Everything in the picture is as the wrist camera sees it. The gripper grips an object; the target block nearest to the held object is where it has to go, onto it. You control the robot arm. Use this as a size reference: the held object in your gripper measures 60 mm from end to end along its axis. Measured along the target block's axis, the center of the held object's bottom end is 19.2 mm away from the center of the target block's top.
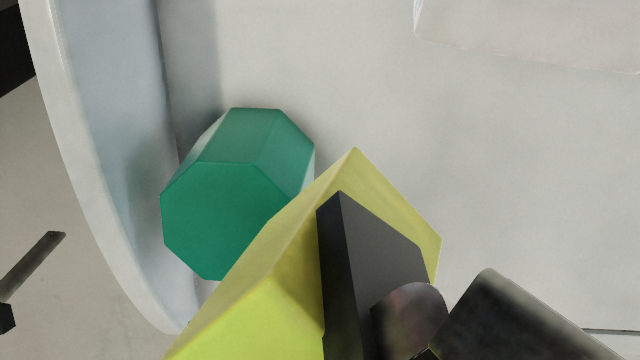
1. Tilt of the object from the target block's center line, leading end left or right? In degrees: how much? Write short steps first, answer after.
Leading end at [352, 230]
30 mm back along its center line: [321, 296]
If it were straight, that would be at [340, 312]
The difference has a component of 23.7 px left
At about 5.3 px/mm, that's 23.7 / 5.3 = 4.5 mm
Its back end leans asin(4.5 / 30) = 9° that way, so its leading end points right
Answer: right, 9°

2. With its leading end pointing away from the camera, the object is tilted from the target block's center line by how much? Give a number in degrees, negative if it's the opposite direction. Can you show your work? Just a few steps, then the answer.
Leading end at [352, 230]
30 mm back along its center line: [321, 296]
If it were straight, that would be at [340, 312]
The difference has a component of 8.4 px closer to the camera
At about 4.27 px/mm, that's 8.4 / 4.27 = 2.0 mm
Its back end leans asin(2.0 / 30) = 4° that way, so its leading end points farther from the camera
Answer: +4

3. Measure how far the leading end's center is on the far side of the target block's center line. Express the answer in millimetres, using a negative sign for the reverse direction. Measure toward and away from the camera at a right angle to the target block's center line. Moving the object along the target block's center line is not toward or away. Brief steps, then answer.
Leading end at [352, 230], target block at [229, 226]
Gap along the axis ≈ 19.2 mm
Pushed straight on, it lands at [358, 191]
Its miss has a component of 72.8 px closer to the camera
Scale that way ≈ 3.3 px/mm
Offset = 72.8 / 3.3 = 22.1 mm
Answer: -22.1

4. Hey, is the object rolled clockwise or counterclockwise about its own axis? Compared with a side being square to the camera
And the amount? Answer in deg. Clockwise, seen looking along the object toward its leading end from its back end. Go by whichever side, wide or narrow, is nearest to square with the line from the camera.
clockwise, 23°
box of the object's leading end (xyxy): [266, 143, 444, 308]
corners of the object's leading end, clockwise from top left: [266, 222], [355, 143], [444, 239], [349, 308]
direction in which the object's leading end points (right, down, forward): [0.24, -0.35, 0.91]
